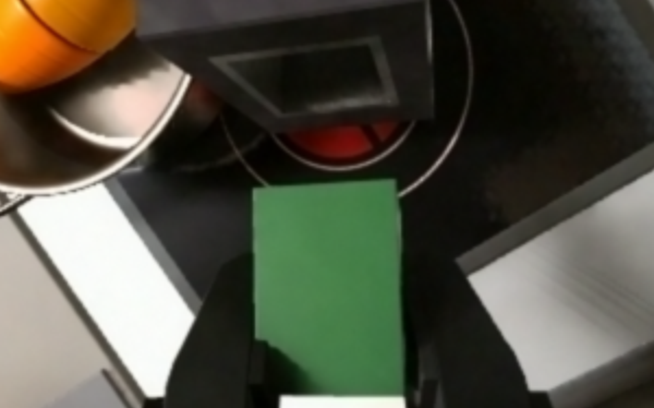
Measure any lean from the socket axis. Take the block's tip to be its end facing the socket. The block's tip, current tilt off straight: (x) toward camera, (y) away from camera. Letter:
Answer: y
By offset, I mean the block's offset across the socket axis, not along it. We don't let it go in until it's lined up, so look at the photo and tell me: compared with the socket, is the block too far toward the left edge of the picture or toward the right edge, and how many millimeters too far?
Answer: Toward the right edge, 3 mm
